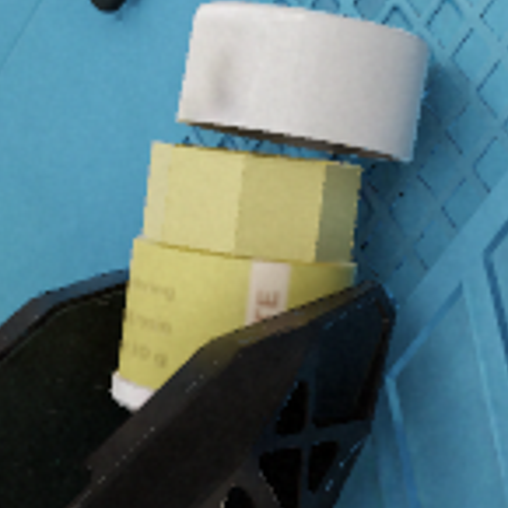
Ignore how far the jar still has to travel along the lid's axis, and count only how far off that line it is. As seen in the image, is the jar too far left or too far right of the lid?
Too far left
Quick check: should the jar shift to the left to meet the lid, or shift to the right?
It should shift to the right.
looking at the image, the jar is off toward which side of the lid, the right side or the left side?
the left side
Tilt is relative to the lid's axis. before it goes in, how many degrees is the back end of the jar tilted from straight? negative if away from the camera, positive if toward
-4°
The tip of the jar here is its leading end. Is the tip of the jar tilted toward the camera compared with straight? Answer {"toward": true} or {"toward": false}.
{"toward": true}
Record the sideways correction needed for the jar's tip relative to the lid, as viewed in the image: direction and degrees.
Right, 3°
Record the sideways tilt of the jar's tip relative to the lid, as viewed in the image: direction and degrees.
Left, 3°
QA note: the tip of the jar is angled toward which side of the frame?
Left
